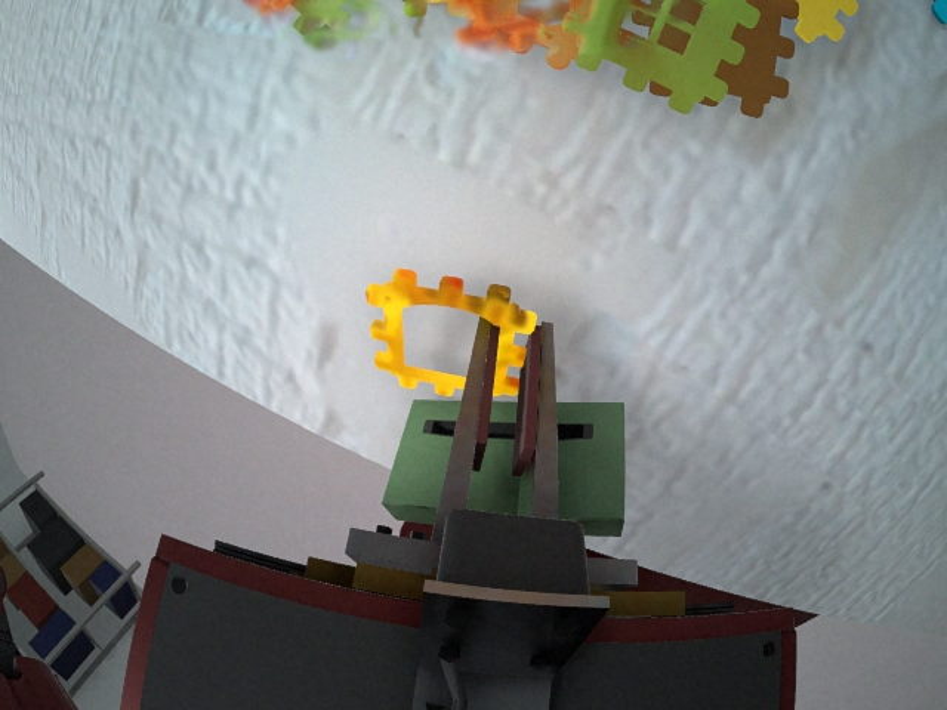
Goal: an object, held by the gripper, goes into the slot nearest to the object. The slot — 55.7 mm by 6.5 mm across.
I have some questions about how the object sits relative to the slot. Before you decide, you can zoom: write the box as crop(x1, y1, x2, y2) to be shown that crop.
crop(270, 120, 690, 540)
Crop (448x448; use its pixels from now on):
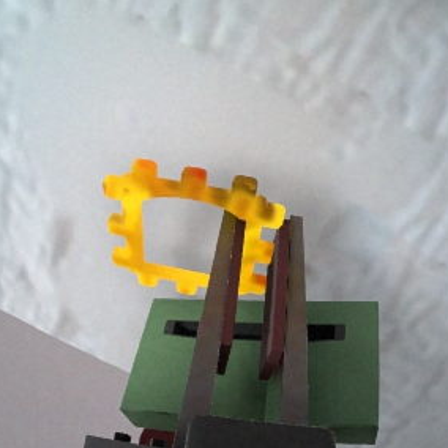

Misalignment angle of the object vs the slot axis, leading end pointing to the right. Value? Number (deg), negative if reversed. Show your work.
Leading end at [187, 291]
50 mm back along its center line: [192, 180]
If it were straight, that would be at [142, 182]
The difference has a component of 47.8 px to the right
At about 3.59 px/mm, that's 47.8 / 3.59 = 13.3 mm
Its tail end leans asin(13.3 / 50) = 15° that way, so its leading end points to the left
Answer: -15

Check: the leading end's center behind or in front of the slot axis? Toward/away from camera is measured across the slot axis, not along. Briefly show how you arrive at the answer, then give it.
Leading end at [187, 291], slot at [251, 331]
Gap along the axis ≈ 6.5 mm
Pushed straight in, it lands at [191, 302]
Its miss has a component of 47.3 px away from the viewer
Scale that way ≈ 2.29 px/mm
Offset = 47.3 / 2.29 = 20.7 mm
Answer: Behind

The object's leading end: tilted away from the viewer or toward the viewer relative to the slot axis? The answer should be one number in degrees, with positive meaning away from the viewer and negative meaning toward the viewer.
+5

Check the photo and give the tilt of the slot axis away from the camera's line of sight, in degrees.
34 degrees
